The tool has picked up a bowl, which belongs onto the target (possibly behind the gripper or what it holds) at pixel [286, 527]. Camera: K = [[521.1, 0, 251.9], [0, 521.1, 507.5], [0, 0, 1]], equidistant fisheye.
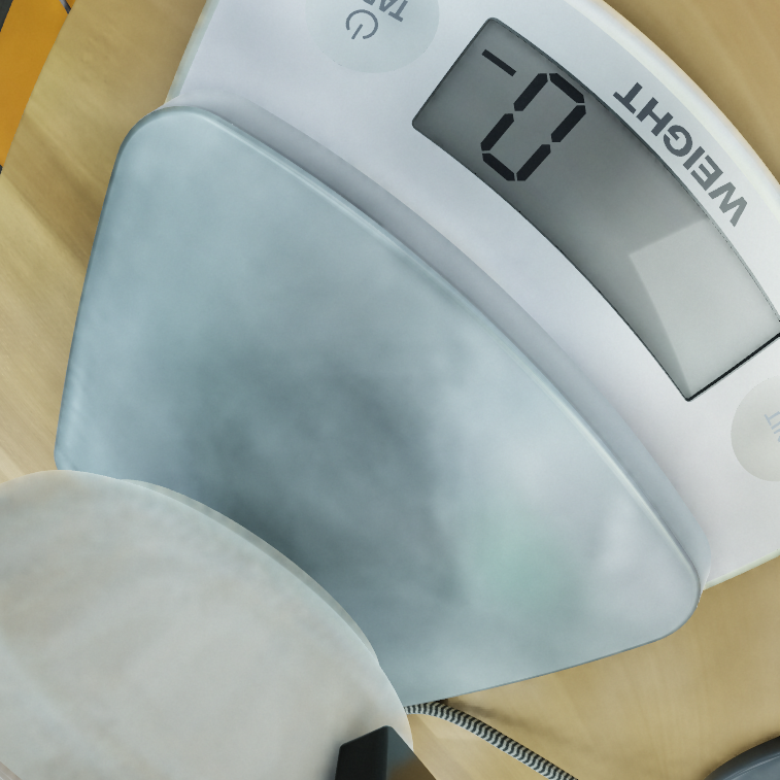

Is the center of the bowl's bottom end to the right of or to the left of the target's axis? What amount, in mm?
Left, 0.7 mm

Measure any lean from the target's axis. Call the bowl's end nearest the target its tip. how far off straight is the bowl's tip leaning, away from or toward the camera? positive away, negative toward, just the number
-7°

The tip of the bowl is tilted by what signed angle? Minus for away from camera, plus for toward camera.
+7°

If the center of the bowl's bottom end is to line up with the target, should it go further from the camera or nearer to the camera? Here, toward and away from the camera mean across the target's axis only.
Nearer

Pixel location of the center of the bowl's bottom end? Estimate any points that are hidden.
[228, 602]

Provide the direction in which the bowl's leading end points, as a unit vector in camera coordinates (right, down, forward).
[0.54, -0.70, 0.46]

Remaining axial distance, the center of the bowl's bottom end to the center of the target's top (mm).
21.9 mm

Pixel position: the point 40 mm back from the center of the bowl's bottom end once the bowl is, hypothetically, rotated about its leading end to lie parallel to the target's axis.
[129, 733]

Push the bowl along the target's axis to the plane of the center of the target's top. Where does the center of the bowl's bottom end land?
[272, 542]

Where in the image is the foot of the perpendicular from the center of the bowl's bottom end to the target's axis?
[240, 590]
